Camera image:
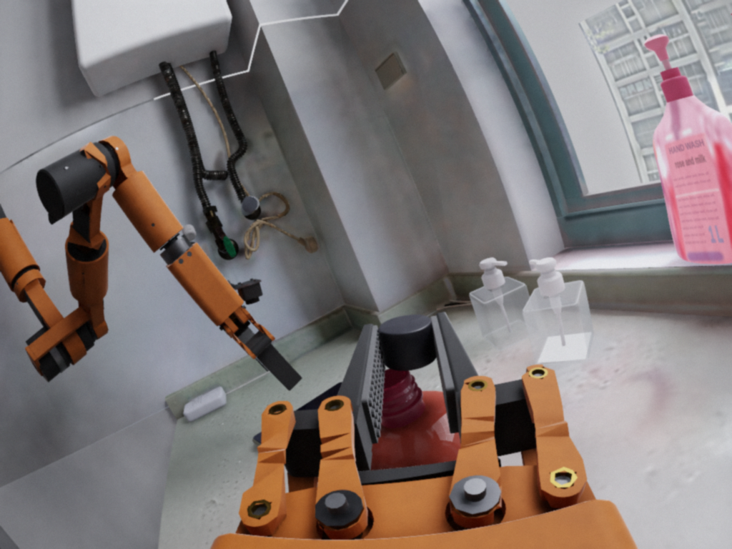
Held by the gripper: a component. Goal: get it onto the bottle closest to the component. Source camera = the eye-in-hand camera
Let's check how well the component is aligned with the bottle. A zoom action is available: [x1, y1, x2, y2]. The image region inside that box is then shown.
[310, 310, 480, 480]
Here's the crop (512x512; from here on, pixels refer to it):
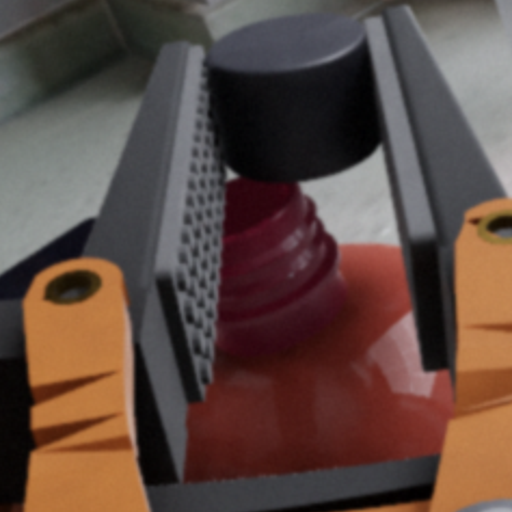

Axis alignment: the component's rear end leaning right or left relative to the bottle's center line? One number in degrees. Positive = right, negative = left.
12

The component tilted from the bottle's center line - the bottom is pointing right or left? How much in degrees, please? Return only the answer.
12° left

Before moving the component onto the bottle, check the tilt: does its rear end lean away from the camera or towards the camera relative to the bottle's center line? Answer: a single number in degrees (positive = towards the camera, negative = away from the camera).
1

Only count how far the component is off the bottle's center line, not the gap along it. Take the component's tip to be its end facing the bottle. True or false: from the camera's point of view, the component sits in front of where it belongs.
False

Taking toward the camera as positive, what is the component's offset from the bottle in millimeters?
-4.3 mm

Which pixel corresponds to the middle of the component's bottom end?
(303, 146)

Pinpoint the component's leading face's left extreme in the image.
(224, 164)

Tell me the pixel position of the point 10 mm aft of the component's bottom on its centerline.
(294, 90)

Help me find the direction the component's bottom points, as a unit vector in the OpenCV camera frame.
[0.19, 0.97, 0.18]

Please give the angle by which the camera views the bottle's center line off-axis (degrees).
64

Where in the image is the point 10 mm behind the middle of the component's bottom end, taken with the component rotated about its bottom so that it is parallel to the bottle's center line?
(282, 93)

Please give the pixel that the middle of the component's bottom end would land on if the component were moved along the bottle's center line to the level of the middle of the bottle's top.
(310, 162)

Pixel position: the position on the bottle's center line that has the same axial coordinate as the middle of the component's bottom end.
(226, 191)
